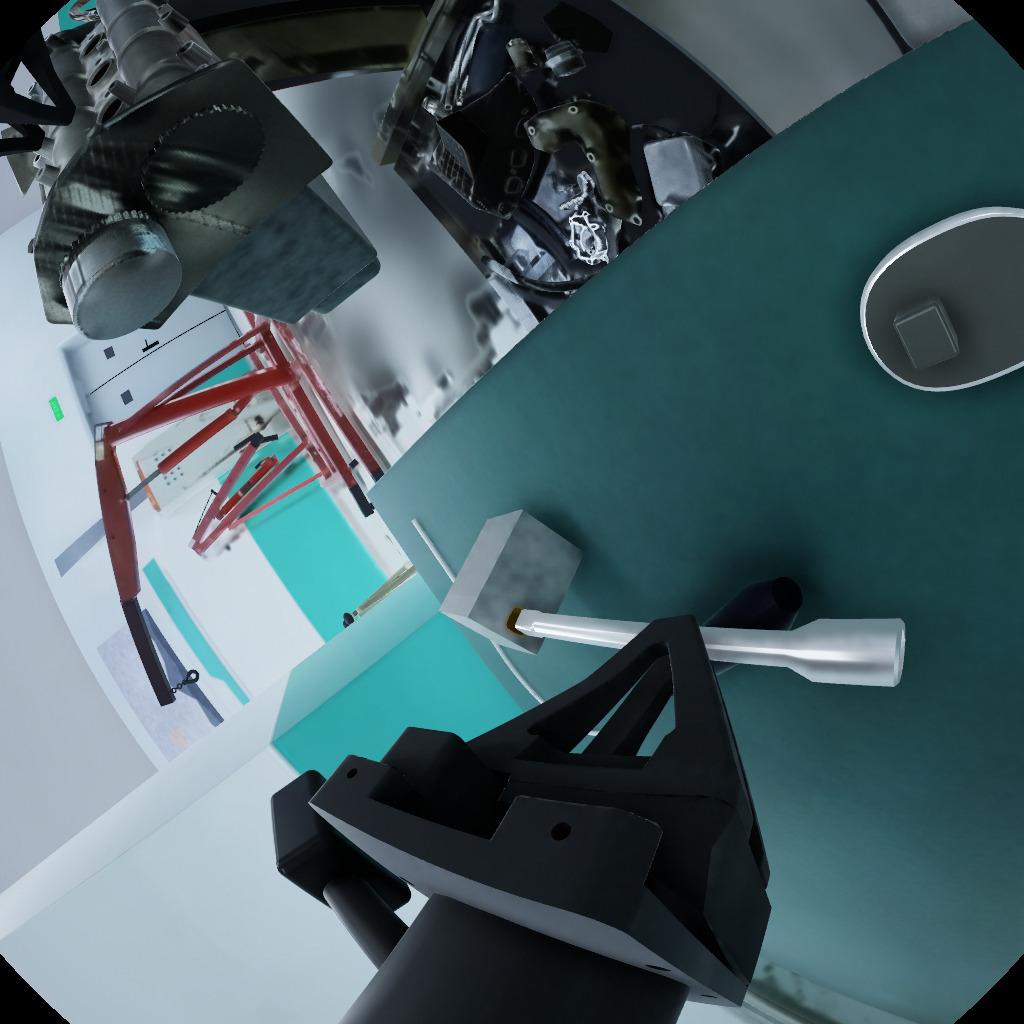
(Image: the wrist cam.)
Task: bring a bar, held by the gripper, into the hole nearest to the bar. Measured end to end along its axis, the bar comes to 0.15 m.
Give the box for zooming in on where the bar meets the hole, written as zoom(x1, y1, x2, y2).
zoom(500, 570, 600, 670)
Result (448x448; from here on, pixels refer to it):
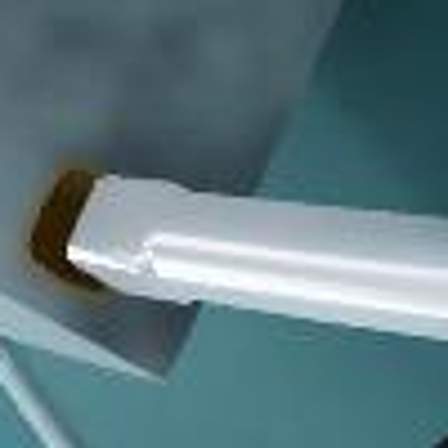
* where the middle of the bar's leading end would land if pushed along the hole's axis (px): (93, 230)
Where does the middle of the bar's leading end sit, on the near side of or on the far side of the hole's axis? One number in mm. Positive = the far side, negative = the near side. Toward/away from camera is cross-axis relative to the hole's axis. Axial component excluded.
0.8
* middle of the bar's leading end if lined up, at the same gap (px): (101, 233)
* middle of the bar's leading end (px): (108, 233)
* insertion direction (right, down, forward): [-0.44, 0.13, 0.89]
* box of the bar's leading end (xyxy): [56, 169, 159, 295]
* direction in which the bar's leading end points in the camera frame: [-0.59, 0.10, 0.80]
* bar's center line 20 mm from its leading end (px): (243, 252)
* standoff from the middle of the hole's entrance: 3.2 mm
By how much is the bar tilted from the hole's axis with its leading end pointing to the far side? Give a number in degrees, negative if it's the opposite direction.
-10
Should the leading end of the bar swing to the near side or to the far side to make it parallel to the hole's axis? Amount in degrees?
10° to the far side
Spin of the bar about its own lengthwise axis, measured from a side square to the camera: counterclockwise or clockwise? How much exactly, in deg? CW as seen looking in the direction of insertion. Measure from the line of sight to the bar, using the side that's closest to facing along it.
19° clockwise
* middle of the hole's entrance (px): (86, 230)
